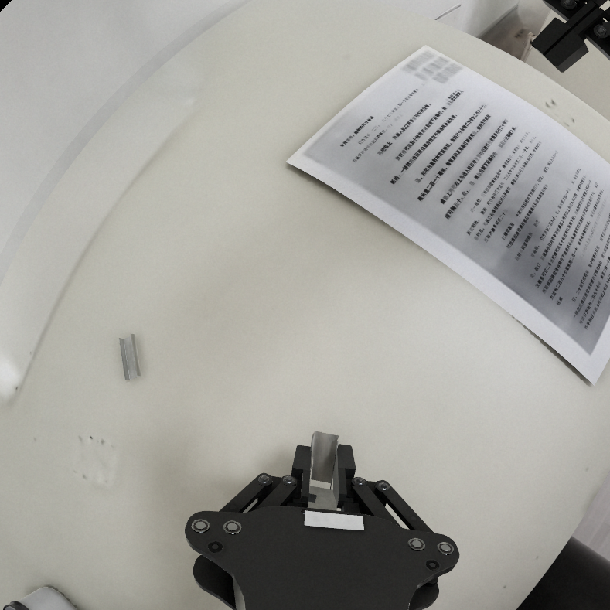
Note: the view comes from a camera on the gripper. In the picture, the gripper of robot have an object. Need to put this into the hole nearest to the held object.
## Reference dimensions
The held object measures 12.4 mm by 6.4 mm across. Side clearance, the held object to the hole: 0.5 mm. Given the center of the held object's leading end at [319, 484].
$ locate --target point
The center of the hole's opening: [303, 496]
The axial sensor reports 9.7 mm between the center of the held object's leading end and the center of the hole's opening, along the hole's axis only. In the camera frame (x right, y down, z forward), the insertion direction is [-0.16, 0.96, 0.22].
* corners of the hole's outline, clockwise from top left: [292, 490], [317, 494], [315, 502], [289, 497]
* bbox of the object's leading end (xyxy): [306, 478, 332, 490]
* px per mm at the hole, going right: 1.9
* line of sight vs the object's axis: 56.5°
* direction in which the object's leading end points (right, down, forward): [-0.16, 0.96, 0.23]
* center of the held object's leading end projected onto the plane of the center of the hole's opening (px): [317, 499]
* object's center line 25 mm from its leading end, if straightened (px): [325, 440]
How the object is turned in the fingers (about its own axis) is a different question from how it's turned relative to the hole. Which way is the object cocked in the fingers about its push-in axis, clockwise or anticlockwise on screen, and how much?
clockwise, 10.1°
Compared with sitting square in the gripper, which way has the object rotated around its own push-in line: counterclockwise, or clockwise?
It has rotated clockwise, by 10.1 degrees.
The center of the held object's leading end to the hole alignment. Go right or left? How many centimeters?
left, 0.74 cm
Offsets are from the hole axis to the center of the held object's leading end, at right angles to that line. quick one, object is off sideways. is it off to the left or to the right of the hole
to the right
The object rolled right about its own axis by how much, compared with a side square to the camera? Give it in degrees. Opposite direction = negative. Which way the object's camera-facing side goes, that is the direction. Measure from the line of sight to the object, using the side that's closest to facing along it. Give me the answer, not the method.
-6.2
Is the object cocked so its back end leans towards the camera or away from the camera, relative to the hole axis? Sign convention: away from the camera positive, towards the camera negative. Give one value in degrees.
-0.7
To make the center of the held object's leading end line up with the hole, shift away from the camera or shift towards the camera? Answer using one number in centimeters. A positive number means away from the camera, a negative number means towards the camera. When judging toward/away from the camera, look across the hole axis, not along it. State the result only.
0.12
